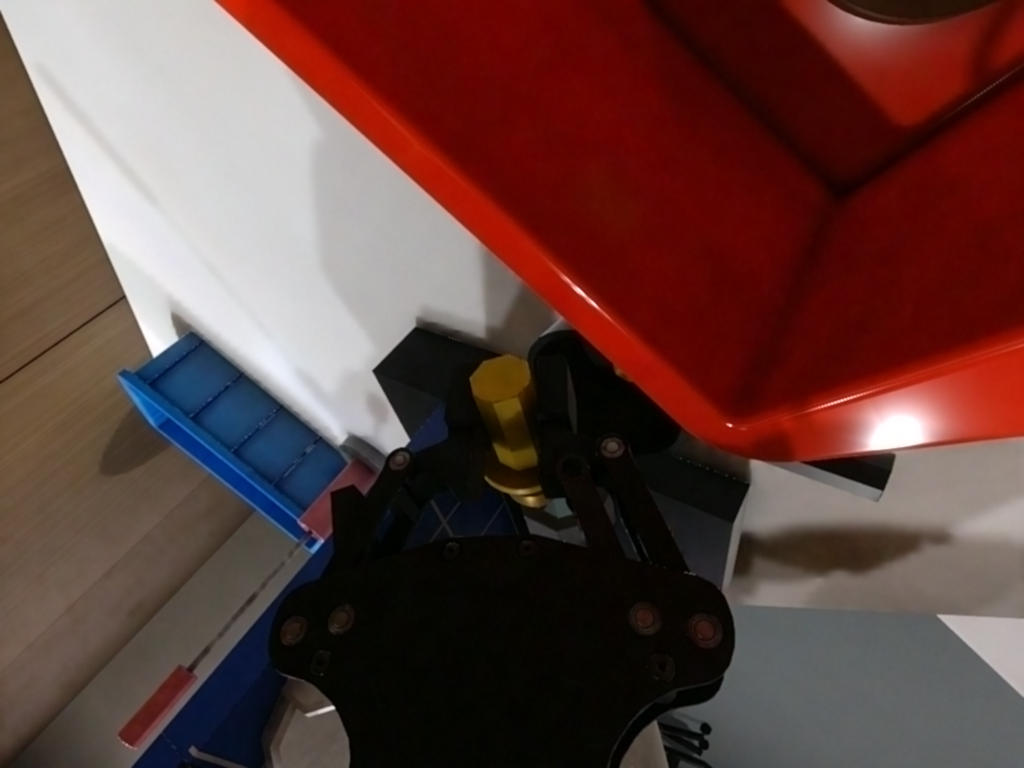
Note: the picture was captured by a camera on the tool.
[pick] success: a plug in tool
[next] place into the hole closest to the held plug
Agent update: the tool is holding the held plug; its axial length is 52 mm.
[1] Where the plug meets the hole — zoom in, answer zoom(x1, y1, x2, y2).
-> zoom(390, 320, 660, 590)
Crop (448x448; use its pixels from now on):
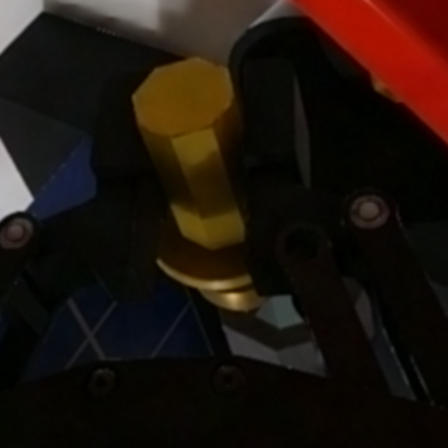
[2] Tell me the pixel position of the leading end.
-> (244, 276)
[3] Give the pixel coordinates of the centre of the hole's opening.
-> (286, 278)
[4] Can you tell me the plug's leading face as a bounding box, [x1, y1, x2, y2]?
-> [203, 240, 286, 313]
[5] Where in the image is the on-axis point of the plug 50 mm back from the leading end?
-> (185, 104)
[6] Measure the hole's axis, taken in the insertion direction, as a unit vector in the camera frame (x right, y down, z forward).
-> [0.20, 0.67, 0.72]
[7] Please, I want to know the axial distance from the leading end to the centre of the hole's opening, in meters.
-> 0.0064 m
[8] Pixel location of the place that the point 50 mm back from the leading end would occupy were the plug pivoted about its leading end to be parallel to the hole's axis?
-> (190, 99)
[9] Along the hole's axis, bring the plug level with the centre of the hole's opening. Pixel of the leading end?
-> (249, 293)
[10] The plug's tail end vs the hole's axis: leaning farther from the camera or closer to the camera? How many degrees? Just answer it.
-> closer, 1 deg
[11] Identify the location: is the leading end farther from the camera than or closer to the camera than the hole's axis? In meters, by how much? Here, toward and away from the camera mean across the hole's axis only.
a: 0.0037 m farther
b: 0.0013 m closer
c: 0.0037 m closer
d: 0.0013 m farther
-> b
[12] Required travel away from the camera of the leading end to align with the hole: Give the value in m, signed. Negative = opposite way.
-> 0.0013
